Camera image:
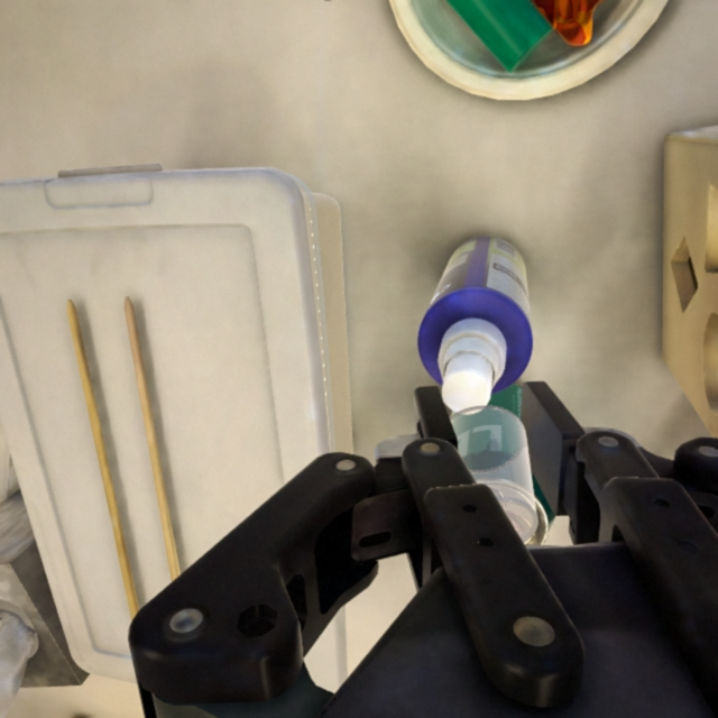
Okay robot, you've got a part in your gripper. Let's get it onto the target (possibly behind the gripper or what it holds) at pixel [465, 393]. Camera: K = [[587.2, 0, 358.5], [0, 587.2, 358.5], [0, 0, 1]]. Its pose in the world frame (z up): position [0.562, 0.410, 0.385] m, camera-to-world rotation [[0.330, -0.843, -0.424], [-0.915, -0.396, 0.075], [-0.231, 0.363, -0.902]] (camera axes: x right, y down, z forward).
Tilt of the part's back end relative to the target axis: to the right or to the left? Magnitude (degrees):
12.3° right
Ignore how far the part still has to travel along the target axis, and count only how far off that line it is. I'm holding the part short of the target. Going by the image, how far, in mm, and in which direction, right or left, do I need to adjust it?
6.4 mm, left
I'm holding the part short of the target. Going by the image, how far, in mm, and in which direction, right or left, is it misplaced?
6.4 mm, right
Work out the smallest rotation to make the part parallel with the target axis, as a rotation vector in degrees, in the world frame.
[-15, 7, 0]
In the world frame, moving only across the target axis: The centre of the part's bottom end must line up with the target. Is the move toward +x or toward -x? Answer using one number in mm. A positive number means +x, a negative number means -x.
-7.6
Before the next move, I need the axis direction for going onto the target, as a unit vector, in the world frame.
[0.00, 0.00, -1.00]
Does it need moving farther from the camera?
Yes.
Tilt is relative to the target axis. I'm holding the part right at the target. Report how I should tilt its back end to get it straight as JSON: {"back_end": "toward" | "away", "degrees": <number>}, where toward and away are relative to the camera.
{"back_end": "toward", "degrees": 11.7}
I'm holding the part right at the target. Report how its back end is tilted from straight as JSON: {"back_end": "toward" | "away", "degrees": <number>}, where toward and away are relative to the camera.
{"back_end": "away", "degrees": 11.7}
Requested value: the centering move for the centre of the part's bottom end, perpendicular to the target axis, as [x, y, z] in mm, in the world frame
[-7.6, 4.3, 0.0]
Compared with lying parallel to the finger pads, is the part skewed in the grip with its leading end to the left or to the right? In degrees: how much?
1.9° right
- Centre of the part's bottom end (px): (480, 439)
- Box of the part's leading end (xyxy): [435, 404, 525, 472]
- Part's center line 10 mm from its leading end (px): (485, 464)
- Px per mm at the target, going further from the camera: 2.5
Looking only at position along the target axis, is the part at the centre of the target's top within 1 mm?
No
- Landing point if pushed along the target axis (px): (485, 380)
